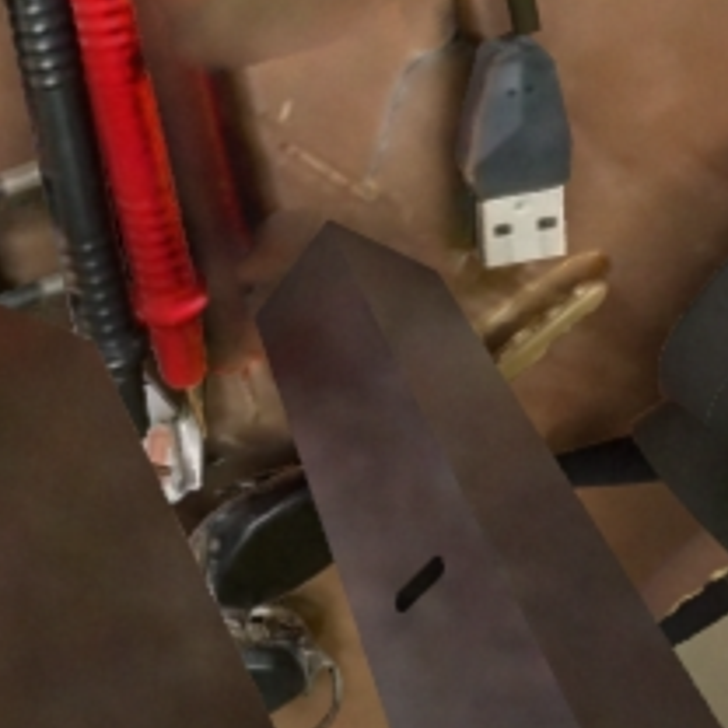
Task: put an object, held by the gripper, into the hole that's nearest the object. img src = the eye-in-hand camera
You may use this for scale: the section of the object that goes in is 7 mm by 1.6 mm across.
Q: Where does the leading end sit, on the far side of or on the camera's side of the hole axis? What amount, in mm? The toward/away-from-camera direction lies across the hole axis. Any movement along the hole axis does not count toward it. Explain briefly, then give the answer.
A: Leading end at (154, 485), hole at (419, 584)
Gap along the axis ≈ 33.6 mm
Pushed straight in, it lands at (437, 589)
Its miss has a component of 19.5 px towards the camera
Scale that way ≈ 6.79 px/mm
Offset = 19.5 / 6.79 = 2.9 mm
Answer: 2.9 mm to the camera's side
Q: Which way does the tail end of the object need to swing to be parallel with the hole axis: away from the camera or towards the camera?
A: Away
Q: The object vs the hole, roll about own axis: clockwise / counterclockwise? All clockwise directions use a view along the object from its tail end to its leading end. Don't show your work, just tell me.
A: Clockwise
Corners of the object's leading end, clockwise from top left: (136, 497), (171, 463), (174, 473), (138, 506)
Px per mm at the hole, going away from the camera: 6.6
